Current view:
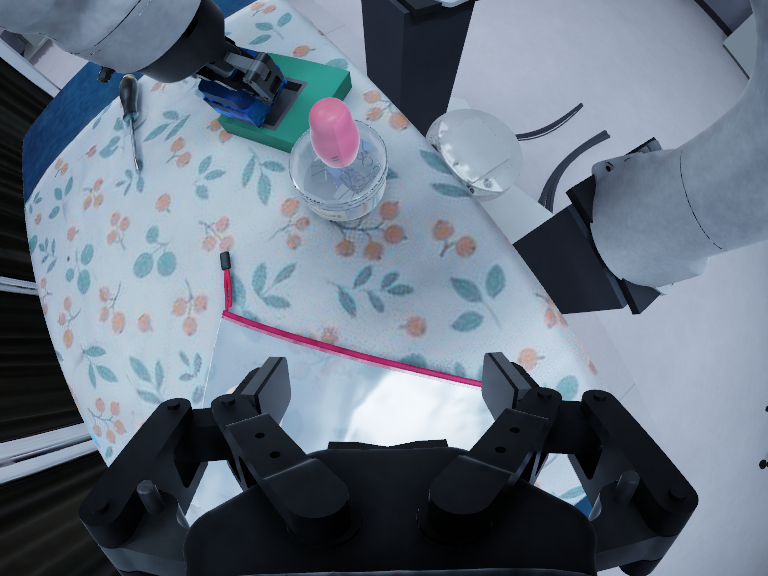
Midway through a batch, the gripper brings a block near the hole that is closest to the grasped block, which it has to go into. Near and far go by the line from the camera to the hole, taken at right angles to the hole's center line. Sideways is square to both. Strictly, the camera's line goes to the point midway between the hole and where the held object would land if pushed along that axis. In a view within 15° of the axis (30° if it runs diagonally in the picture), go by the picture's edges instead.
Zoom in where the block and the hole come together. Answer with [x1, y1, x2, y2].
[170, 10, 330, 170]
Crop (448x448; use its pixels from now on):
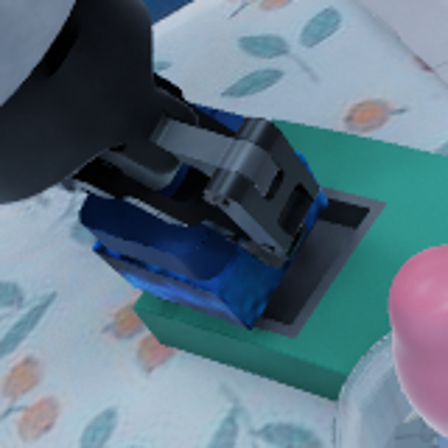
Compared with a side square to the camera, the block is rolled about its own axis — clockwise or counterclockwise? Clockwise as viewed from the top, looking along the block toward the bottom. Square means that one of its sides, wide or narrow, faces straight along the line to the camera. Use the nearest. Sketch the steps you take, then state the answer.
Across its bottom, its midline runs from (189, 308) to (267, 181)
Square to the camera, that would run from (167, 292) to (290, 195)
So it's rolled about 26° counterclockwise
Answer: Counterclockwise
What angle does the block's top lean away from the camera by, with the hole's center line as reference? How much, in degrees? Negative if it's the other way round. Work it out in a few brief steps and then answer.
If it were straight, the block would be seen about 45° from end-on
It's seen about 35° from end-on
Its top leans 45 - 35 = 10° towards the camera, so its bottom points away from the camera
Answer: -10
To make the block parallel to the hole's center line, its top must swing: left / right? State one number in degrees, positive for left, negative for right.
-5
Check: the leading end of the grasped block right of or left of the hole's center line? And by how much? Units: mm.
Left, 13.7 mm
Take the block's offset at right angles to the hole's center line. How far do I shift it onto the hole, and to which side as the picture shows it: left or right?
13.7 mm to the right
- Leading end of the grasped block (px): (228, 242)
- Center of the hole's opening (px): (269, 248)
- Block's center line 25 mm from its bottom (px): (206, 215)
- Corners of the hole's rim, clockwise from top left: (251, 180), (371, 208), (291, 326), (171, 290)
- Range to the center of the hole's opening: 42.4 cm
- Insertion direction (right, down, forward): [0.01, 0.11, 0.99]
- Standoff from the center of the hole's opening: 13.6 mm
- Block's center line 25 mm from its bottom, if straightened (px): (207, 206)
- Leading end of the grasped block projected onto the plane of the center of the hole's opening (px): (239, 261)
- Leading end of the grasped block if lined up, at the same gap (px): (259, 228)
